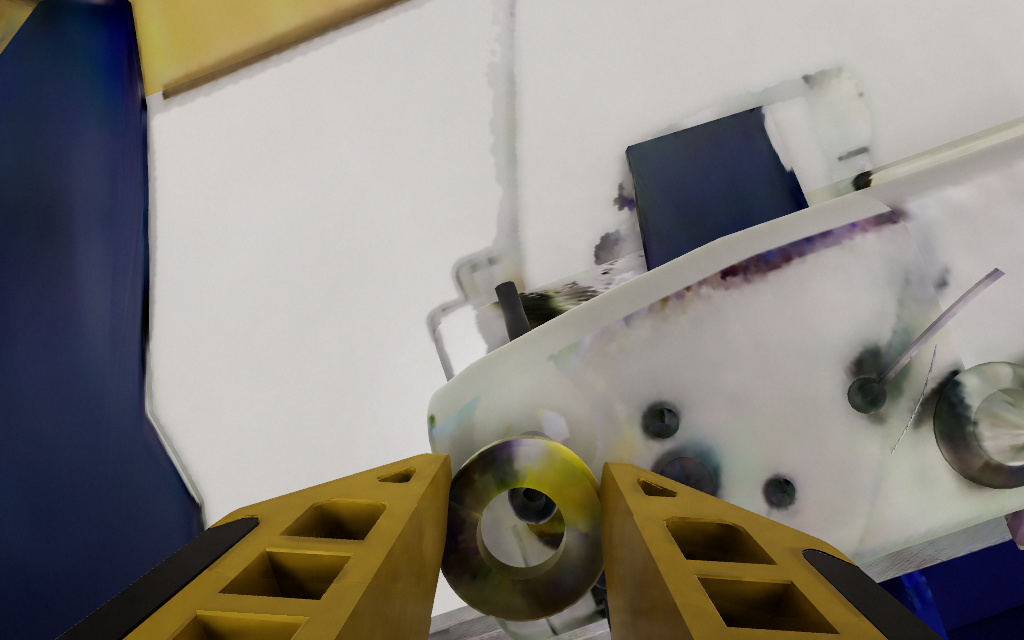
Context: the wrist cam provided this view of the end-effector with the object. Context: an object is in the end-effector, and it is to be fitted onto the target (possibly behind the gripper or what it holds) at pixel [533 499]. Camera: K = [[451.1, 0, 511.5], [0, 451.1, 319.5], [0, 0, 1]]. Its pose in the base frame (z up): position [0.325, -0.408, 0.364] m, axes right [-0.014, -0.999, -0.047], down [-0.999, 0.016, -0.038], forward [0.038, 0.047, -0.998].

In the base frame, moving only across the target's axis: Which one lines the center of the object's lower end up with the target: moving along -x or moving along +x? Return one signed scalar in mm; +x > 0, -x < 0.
4.0

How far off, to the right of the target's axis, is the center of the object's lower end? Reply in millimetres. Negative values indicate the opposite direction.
-2.6

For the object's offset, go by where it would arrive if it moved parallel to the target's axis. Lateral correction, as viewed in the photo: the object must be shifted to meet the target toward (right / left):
Right

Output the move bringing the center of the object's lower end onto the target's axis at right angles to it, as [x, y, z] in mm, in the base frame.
[4.0, -2.8, 0.0]

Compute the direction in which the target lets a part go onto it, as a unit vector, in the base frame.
[0.00, 0.00, -1.00]

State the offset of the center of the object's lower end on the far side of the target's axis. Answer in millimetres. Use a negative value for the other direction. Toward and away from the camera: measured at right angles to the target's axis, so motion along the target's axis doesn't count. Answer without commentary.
4.1

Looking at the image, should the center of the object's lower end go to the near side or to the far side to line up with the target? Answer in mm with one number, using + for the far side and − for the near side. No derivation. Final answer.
-4.1

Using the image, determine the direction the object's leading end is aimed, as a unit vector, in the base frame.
[-0.02, 0.00, -1.00]

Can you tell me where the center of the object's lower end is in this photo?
(520, 522)

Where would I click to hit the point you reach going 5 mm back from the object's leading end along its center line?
(520, 531)

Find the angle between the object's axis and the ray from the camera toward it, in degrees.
21.2

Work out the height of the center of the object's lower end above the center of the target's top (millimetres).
2.3

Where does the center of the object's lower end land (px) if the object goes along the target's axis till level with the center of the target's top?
(521, 517)
